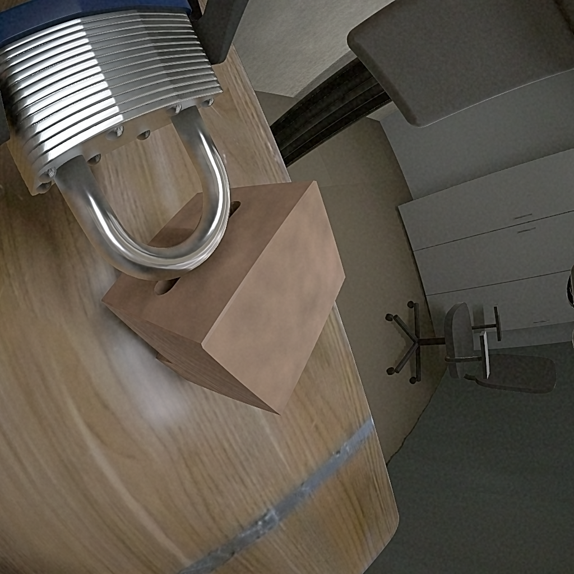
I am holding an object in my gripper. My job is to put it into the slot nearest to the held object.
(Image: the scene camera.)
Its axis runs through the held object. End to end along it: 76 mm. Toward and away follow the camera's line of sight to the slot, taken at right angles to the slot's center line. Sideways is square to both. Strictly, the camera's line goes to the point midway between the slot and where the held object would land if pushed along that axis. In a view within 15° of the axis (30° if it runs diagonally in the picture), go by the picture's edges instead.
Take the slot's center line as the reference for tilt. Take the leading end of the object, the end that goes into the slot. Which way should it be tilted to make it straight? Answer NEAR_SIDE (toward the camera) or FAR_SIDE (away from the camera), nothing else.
FAR_SIDE
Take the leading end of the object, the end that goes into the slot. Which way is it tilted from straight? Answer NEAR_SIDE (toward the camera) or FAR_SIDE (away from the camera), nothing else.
NEAR_SIDE
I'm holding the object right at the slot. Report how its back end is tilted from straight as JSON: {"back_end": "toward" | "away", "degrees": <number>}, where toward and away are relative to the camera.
{"back_end": "away", "degrees": 11}
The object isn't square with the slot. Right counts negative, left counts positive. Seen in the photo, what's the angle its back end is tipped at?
-4°
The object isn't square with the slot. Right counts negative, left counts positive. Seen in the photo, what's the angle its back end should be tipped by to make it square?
4°
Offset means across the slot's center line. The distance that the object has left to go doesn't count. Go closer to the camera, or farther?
Farther.
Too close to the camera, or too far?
Too close.
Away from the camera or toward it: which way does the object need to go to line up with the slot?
away
